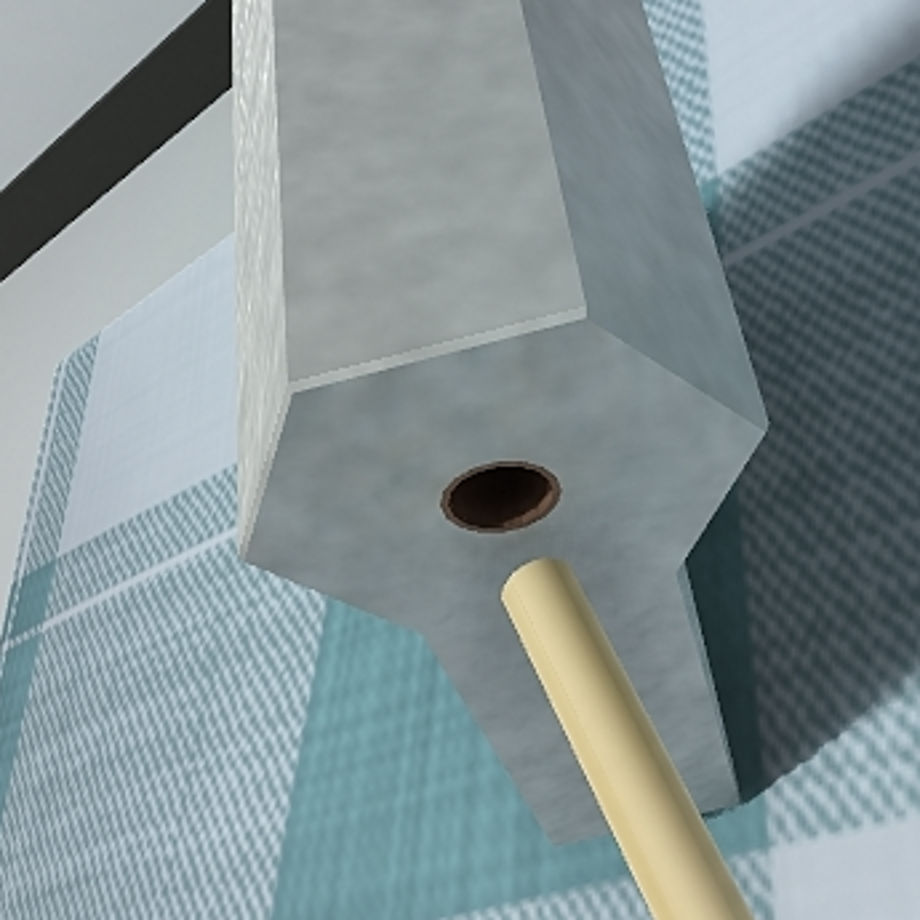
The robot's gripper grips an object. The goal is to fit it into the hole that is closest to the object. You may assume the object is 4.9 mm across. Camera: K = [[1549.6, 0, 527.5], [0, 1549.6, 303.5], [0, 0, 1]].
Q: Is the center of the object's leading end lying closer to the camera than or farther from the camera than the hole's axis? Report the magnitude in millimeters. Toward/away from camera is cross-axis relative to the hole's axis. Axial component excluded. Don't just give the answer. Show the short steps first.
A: Leading end at (534, 578), hole at (501, 498)
Gap along the axis ≈ 3.0 mm
Pushed straight in, it lands at (527, 540)
Its miss has a component of 46.2 px farther from the camera
Scale that way ≈ 8.61 px/mm
Offset = 46.2 / 8.61 = 5.4 mm
Answer: 5.4 mm farther
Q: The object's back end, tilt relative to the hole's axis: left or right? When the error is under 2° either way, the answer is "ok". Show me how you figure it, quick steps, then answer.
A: Leading end at (534, 578)
10 mm back along its center line: (596, 703)
If it were straight, that would be at (556, 718)
The difference has a component of 41.6 px right
At about 16.35 px/mm, that's 41.6 / 16.35 = 2.5 mm
Its back end leans asin(2.5 / 10) = 14° that way, so its leading end points left
Answer: Right
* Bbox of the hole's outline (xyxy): [448, 466, 553, 528]
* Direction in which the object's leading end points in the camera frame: [-0.38, -0.64, 0.67]
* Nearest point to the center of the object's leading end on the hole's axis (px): (506, 536)
